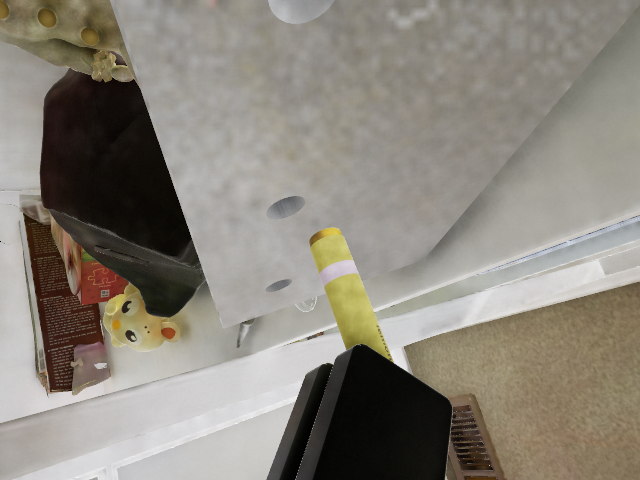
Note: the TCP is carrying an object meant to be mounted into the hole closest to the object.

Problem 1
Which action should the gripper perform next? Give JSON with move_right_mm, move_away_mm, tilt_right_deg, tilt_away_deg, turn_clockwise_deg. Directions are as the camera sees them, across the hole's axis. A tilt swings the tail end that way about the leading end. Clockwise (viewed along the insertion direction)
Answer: {"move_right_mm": -5.5, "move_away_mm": -0.2, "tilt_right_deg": 2, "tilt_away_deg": 2, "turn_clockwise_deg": 0}
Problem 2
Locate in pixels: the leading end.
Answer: (324, 235)
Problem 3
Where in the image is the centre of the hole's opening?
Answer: (285, 208)
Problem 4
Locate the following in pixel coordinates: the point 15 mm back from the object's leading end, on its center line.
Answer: (348, 298)
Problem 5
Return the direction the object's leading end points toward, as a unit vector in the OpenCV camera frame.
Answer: [-0.32, -0.86, 0.39]
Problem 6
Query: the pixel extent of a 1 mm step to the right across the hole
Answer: 4.5
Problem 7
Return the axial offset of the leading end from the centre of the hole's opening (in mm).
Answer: 10 mm
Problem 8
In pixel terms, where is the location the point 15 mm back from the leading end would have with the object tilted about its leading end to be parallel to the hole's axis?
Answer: (350, 298)
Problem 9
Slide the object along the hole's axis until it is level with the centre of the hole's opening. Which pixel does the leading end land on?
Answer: (308, 199)
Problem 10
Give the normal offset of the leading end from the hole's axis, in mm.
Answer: 5 mm
